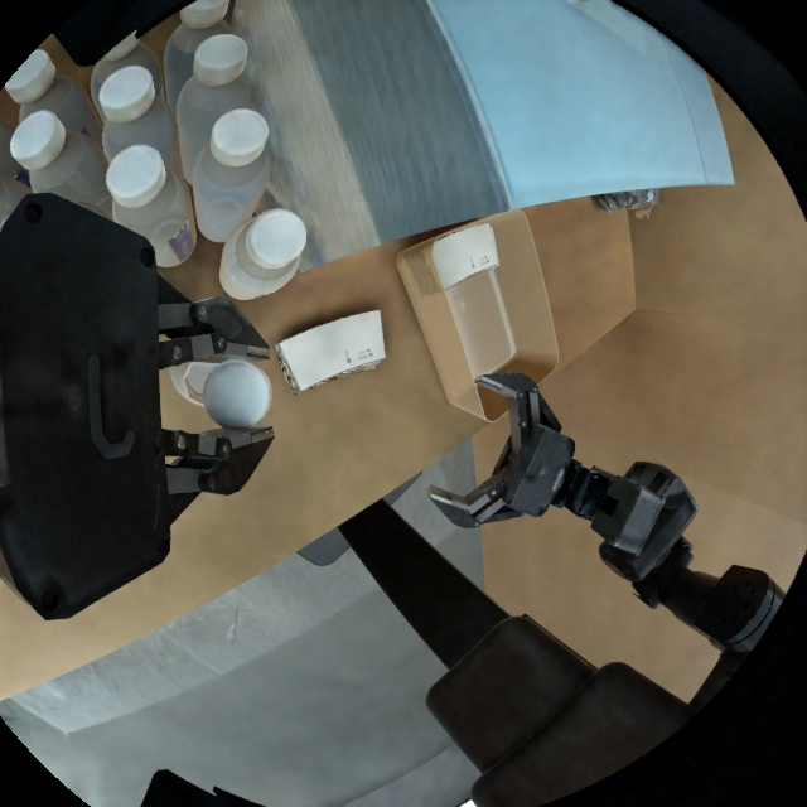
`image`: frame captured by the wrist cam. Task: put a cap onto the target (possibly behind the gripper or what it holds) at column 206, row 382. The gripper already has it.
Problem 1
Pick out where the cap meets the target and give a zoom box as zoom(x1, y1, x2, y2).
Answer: zoom(160, 290, 330, 460)
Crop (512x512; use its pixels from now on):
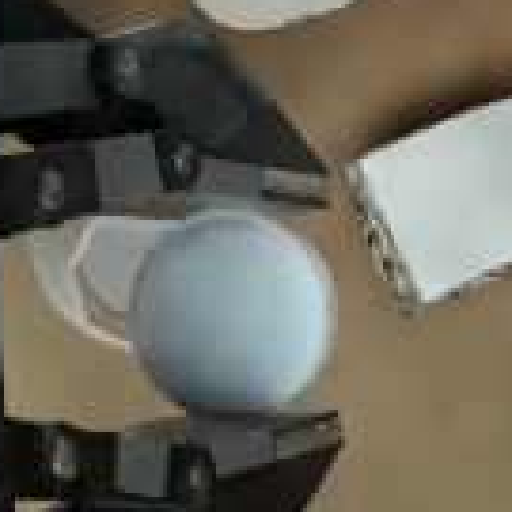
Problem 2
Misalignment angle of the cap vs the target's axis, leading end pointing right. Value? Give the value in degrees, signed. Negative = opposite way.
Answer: 10
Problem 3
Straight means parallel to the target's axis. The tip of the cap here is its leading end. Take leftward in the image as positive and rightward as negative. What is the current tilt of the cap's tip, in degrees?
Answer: -10°
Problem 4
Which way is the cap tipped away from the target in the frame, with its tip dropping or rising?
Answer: dropping
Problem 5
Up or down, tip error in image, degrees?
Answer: Down 14°
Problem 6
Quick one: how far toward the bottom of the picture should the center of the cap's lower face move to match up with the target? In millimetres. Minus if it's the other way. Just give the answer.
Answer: -4.8
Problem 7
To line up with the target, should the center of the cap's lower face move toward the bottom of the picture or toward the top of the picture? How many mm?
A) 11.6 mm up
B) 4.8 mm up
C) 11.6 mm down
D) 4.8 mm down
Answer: B
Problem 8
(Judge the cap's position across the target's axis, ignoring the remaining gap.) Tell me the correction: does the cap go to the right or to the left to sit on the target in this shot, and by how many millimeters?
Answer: To the left, 16.8 millimeters
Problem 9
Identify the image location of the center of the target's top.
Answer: [138, 279]
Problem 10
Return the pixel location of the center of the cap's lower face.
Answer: [240, 314]
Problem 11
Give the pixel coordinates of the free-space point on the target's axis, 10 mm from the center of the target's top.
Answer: [138, 290]
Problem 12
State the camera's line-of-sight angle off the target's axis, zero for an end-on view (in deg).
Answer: 11°
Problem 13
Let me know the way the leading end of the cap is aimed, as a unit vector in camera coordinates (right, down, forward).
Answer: [-0.33, -0.03, 0.94]
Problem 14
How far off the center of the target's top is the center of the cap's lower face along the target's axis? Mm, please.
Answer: Unclear from nearly end-on: about 11 to 31 mm. A side view would settle it.
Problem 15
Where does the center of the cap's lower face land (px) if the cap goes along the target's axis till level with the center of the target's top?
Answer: [232, 292]
